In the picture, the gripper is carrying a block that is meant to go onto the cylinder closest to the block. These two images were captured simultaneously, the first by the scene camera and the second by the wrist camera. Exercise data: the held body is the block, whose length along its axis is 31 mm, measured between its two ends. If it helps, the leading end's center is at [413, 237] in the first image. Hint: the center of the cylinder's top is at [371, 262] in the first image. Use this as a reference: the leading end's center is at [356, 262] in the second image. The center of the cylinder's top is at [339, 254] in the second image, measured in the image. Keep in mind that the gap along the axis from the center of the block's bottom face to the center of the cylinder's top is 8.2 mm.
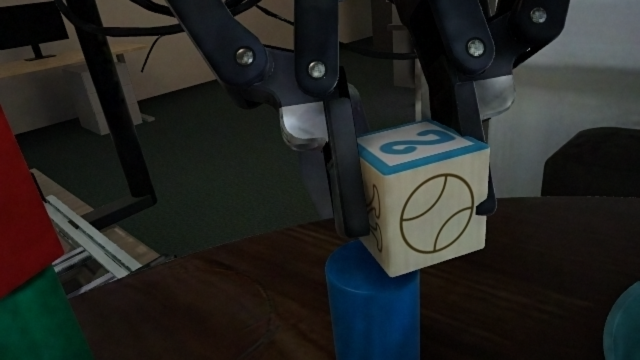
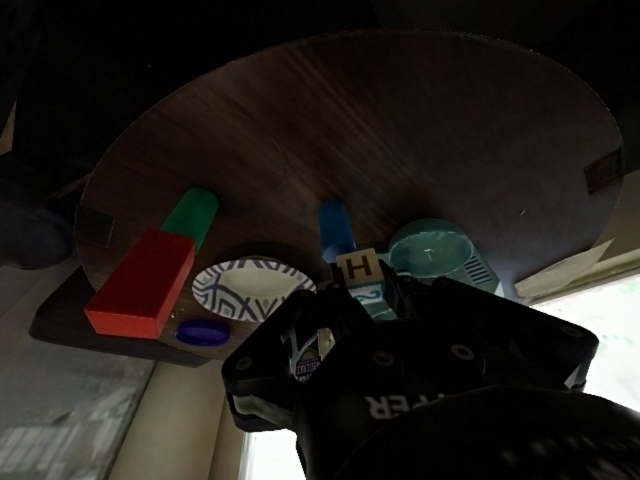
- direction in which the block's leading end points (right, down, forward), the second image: [-0.07, -0.70, 0.71]
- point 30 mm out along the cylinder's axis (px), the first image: [365, 176]
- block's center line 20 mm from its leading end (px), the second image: [361, 283]
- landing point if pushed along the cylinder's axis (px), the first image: [413, 260]
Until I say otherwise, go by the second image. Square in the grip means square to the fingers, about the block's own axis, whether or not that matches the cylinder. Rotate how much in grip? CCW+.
-12°
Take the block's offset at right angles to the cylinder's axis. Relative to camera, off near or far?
Far
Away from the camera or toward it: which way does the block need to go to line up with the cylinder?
toward
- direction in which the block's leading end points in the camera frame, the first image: [0.11, 0.90, 0.42]
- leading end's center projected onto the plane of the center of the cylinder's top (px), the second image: [354, 254]
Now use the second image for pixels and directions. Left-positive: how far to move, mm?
12.1 mm
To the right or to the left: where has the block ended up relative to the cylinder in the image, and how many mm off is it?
To the right, 12.1 mm
